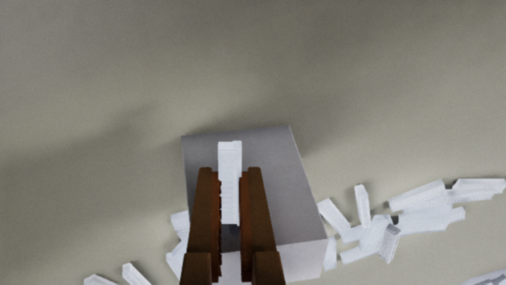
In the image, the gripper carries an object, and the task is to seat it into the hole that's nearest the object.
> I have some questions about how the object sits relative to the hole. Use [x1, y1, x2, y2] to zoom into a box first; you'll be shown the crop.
[180, 130, 290, 240]
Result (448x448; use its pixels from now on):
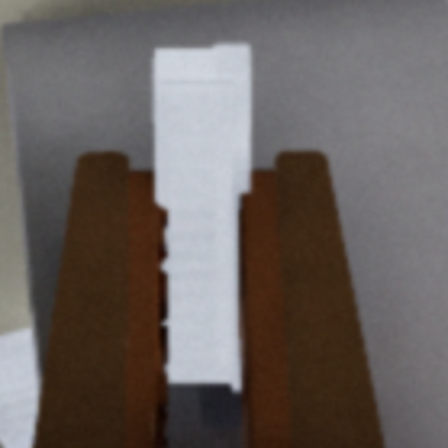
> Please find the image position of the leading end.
[203, 374]
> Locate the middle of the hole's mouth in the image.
[254, 391]
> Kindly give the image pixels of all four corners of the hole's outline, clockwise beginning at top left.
[193, 365], [303, 351], [317, 416], [204, 431]
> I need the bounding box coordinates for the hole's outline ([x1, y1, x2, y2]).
[193, 351, 317, 431]
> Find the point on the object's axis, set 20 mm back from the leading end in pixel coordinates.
[202, 177]
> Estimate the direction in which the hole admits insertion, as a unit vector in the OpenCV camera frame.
[-0.03, 0.71, 0.70]
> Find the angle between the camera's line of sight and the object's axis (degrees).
52.5
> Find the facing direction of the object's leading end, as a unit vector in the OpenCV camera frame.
[-0.02, 0.88, 0.47]
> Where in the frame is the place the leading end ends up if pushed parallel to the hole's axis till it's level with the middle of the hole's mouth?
[203, 388]
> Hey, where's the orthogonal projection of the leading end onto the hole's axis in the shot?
[255, 377]
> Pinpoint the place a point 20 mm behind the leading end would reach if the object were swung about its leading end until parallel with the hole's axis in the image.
[202, 224]
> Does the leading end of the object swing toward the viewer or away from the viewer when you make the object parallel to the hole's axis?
Away
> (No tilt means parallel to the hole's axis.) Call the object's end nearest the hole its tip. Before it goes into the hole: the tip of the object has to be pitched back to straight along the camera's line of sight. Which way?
Away from the lens
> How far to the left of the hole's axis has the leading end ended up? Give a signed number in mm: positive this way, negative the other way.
4
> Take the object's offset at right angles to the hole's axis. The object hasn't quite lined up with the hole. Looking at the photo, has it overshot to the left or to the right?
It has overshot to the left.
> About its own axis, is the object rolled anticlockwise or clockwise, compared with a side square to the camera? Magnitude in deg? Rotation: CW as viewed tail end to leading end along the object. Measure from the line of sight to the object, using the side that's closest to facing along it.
0.6° clockwise
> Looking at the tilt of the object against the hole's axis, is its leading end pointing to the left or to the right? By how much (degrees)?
0.3° right
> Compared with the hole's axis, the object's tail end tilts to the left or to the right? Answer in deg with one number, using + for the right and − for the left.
-0.3
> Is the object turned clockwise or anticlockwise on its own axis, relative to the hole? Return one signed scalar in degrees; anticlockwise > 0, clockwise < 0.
-8.6
